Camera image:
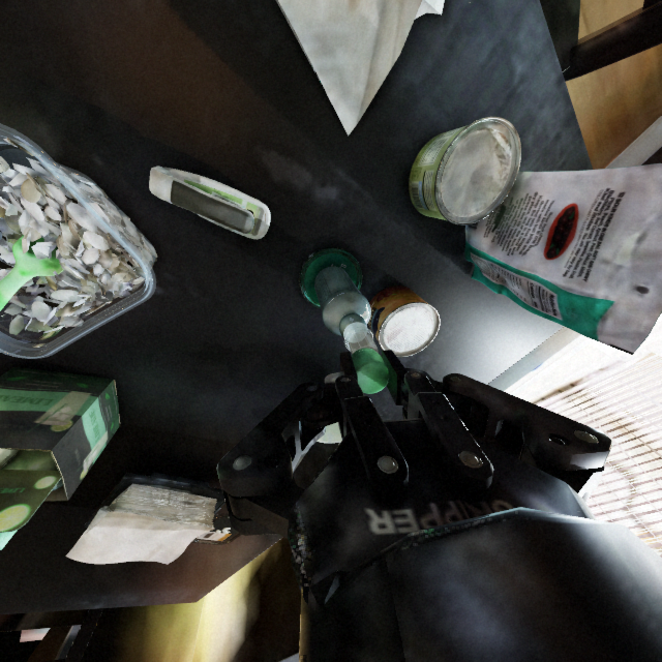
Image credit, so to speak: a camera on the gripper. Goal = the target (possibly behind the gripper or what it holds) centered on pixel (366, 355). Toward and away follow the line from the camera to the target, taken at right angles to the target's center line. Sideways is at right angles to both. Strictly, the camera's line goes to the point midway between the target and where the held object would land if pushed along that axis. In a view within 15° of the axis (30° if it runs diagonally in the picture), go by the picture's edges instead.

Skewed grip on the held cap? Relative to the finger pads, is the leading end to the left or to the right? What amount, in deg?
0°

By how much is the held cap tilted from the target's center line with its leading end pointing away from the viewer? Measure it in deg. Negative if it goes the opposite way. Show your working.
Leading end at (364, 363)
20 mm back along its center line: (370, 376)
If it were straight, that would be at (373, 382)
The difference has a component of 5.8 px toward the viewer
At about 1.02 px/mm, that's 5.8 / 1.02 = 5.7 mm
Its tail end leans asin(5.7 / 20) = 17° that way, so its leading end points away from the viewer
=> 17

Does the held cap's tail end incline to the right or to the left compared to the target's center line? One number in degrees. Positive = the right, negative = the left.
0

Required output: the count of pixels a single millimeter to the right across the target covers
1.3

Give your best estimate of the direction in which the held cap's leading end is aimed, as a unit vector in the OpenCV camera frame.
[-0.05, -0.30, 0.95]

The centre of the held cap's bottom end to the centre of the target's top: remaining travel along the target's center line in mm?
7.8 mm

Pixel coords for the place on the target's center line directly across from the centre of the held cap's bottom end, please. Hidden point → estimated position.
(369, 361)

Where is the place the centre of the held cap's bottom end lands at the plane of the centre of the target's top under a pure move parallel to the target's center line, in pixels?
(361, 356)
